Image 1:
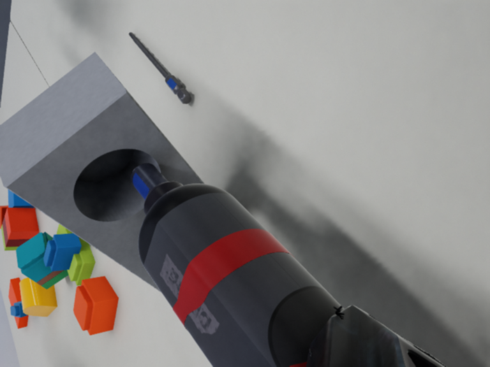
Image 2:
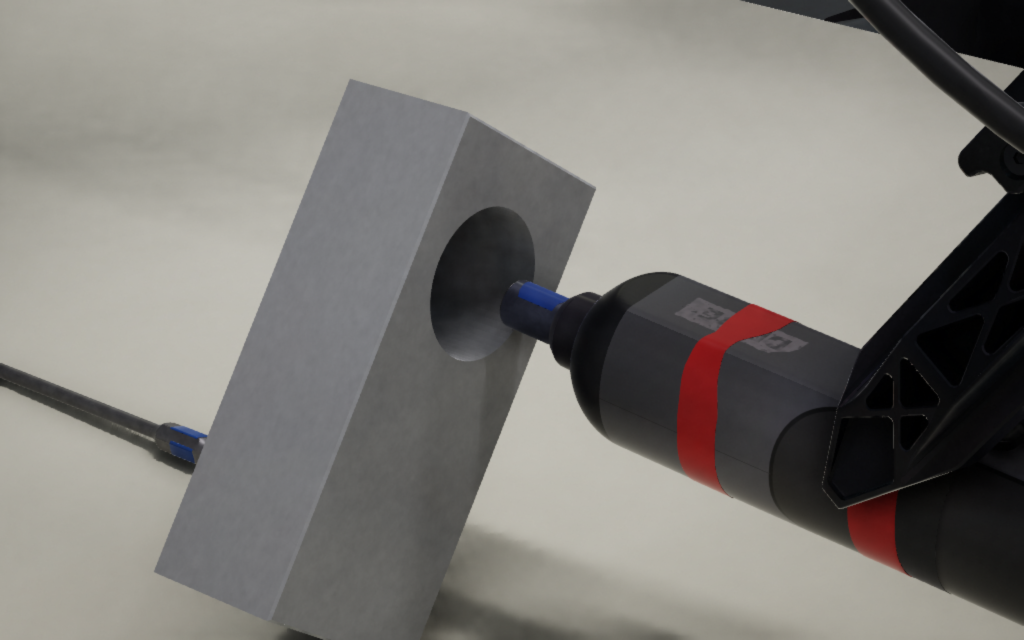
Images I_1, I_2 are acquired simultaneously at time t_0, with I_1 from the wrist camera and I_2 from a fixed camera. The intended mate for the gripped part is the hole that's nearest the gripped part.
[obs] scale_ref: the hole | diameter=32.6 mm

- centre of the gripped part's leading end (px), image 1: [142, 174]
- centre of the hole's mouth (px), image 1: [119, 186]
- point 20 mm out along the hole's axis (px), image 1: [139, 220]
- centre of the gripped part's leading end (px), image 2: [515, 302]
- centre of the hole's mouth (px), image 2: [483, 284]
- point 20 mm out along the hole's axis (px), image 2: [558, 308]
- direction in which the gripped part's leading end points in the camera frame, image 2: [-0.76, -0.33, 0.56]
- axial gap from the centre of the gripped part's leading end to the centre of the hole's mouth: 2.0 mm
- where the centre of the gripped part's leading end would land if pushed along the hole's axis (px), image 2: [507, 300]
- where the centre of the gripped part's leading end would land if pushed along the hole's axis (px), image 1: [140, 171]
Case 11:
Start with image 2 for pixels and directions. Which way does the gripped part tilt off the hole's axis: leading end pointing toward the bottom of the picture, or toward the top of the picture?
up
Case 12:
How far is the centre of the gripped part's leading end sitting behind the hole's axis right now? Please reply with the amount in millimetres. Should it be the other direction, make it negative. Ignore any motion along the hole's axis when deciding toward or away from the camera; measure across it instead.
9.5
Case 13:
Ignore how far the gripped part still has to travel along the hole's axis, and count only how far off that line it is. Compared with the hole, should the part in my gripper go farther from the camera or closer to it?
It should go closer to the camera.
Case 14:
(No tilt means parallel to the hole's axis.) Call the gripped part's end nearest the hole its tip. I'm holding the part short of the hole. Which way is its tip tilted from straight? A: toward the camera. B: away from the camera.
A
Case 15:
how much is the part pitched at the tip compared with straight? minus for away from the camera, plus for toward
+3°
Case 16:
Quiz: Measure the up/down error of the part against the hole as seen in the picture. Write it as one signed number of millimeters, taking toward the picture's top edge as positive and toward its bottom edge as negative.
-1.6 mm
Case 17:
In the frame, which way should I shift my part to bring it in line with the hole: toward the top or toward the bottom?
top
